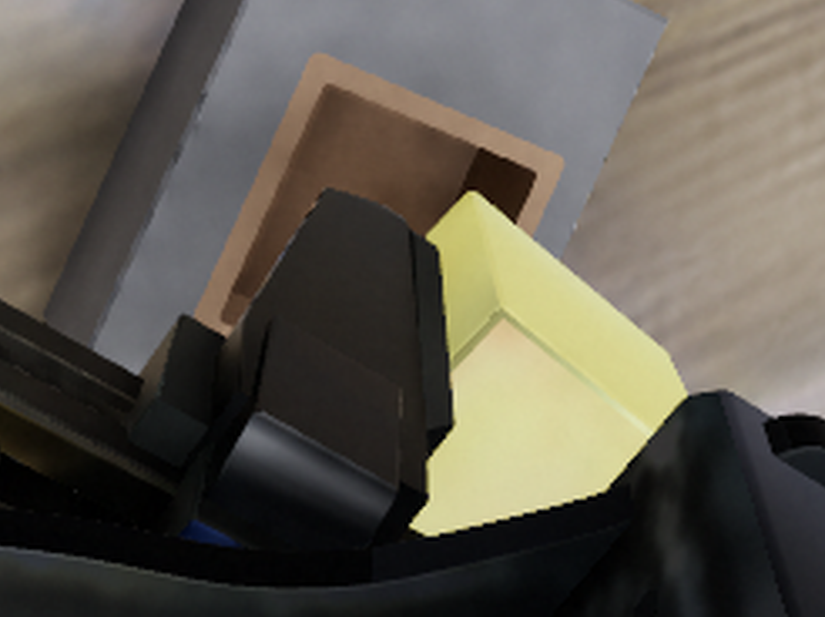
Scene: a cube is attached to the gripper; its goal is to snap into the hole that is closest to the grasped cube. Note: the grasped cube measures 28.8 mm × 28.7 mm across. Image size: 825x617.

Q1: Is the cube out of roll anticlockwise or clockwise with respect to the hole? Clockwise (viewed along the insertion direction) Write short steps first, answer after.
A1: Across its leading end, its midline runs from (387, 467) to (573, 271)
Matched to the hole, that would run from (417, 484) to (543, 253)
So it's rolled about 15° clockwise
=> clockwise
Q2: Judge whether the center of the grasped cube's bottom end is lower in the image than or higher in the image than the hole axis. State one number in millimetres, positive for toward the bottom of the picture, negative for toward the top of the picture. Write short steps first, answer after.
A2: Leading end at (479, 370), hole at (383, 244)
Gap along the axis ≈ 27.4 mm
Pushed straight in, it lands at (392, 292)
Its miss has a component of 49.0 px toward the bottom of the picture
Scale that way ≈ 8.04 px/mm
Offset = 49.0 / 8.04 = 6.1 mm
=> 6.1
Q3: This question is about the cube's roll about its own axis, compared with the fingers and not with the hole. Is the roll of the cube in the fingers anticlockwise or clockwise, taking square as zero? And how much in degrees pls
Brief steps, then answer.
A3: Across its leading end, its midline runs from (387, 467) to (573, 271)
Square in the fingers, that would run from (402, 477) to (558, 261)
So it's rolled about 8° clockwise
=> clockwise, 8 deg
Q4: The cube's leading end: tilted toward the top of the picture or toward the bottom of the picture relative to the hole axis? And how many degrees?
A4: up, 3 deg
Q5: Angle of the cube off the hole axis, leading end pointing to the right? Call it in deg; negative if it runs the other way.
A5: 17
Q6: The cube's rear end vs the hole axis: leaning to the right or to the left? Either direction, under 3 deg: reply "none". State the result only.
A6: left
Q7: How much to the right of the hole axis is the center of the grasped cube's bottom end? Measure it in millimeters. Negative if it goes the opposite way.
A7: 0.9
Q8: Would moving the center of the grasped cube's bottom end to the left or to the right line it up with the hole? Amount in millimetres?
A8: left, 0.9 mm
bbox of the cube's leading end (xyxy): [282, 185, 671, 544]
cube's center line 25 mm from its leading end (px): (503, 490)
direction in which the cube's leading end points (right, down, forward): [-0.12, -0.26, 0.96]
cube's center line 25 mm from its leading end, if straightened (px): (584, 465)
